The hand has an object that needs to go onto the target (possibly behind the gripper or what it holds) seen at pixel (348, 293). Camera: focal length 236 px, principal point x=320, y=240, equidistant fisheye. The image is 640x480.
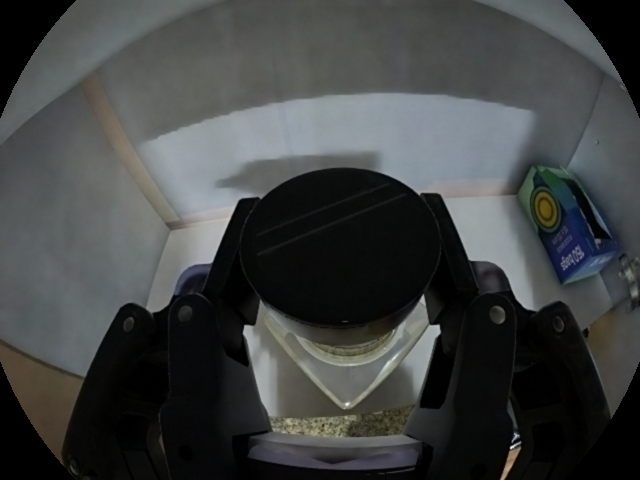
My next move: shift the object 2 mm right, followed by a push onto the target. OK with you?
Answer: Not yet. Tilt the object's top 3° to the near side, pivoting on its leading end. Then make that move, and slide it straight on.
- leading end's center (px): x=341, y=263
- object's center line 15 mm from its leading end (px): x=339, y=232
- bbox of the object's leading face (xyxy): [259, 207, 424, 346]
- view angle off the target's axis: 24°
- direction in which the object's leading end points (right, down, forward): [0.10, 0.64, 0.76]
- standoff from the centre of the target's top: 24 mm
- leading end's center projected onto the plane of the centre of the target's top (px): x=342, y=293
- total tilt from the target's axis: 3°
